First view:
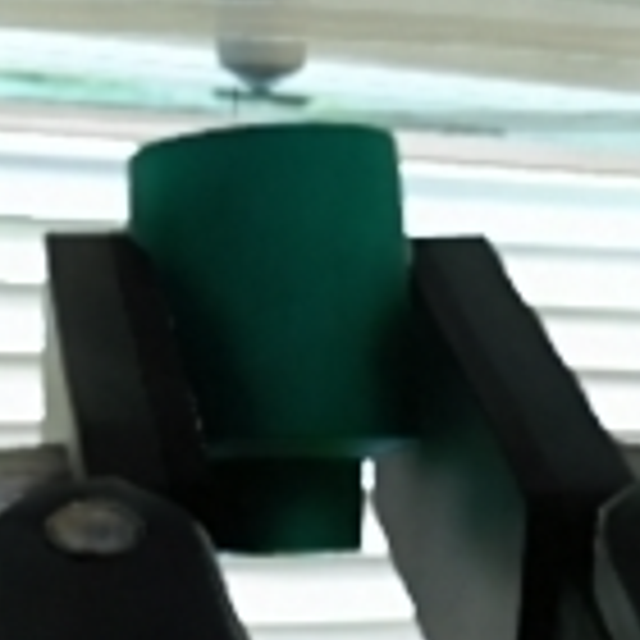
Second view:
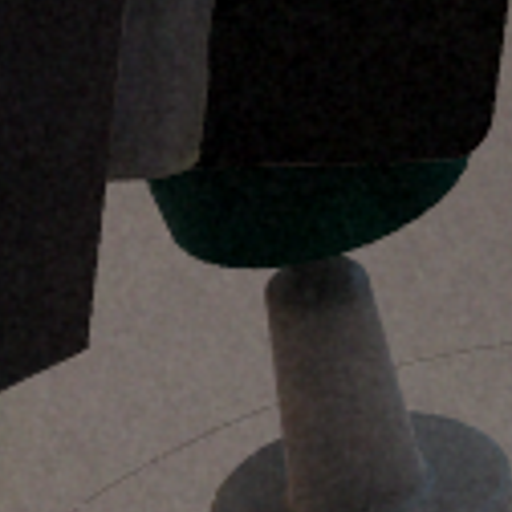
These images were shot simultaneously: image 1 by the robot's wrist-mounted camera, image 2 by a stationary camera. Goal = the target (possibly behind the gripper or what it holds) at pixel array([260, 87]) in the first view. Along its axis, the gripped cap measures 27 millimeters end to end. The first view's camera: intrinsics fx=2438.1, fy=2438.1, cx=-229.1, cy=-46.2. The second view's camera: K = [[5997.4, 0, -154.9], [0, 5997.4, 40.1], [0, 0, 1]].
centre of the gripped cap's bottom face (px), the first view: [259, 142]
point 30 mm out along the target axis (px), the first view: [248, 541]
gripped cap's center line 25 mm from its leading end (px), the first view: [280, 519]
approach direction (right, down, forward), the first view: [0.05, -0.99, 0.11]
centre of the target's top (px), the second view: [311, 260]
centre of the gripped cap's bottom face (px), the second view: [322, 190]
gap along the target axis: 3.6 mm
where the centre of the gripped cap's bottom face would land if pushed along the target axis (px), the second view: [333, 244]
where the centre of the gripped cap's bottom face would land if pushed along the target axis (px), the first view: [261, 89]
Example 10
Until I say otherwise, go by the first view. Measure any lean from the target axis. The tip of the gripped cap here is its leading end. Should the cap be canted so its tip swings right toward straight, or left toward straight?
Right
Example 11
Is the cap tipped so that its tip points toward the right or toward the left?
Its tip points toward the left.
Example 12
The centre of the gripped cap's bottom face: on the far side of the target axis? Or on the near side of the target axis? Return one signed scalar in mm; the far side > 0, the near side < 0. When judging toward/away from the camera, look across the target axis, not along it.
1.9
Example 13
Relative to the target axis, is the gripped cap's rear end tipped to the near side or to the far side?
near side
